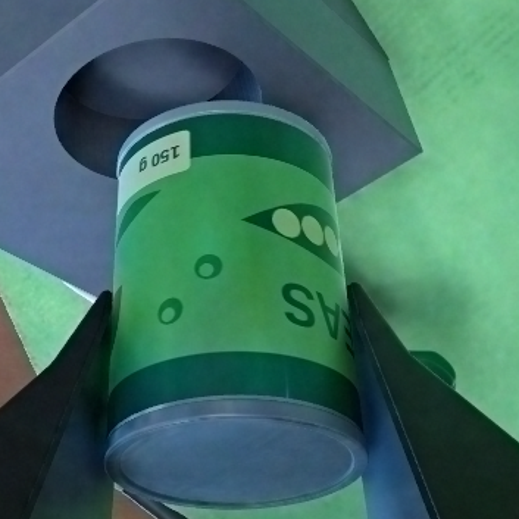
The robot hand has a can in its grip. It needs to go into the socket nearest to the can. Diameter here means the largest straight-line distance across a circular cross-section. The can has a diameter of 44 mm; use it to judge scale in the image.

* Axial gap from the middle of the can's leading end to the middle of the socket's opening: 14.1 mm
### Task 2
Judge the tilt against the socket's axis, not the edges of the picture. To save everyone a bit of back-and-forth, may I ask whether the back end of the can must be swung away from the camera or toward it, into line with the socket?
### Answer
Toward
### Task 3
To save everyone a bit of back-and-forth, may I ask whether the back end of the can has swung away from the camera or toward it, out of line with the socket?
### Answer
Away
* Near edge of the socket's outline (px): [143, 40]
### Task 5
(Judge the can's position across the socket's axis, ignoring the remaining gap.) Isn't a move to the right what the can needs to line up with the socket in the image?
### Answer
No
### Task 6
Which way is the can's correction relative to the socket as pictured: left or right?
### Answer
Left
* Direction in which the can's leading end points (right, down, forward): [0.00, -0.75, 0.66]
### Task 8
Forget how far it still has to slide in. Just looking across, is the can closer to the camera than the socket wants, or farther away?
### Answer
farther away
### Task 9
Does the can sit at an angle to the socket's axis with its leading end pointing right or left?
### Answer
Right
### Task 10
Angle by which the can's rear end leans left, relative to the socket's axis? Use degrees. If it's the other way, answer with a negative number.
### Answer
7
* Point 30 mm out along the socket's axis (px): [175, 228]
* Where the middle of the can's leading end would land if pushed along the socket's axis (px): [214, 115]
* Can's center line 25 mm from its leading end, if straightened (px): [244, 267]
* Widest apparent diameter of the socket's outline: 209 px
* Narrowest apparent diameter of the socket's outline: 142 px
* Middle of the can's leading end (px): [224, 165]
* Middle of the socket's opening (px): [158, 115]
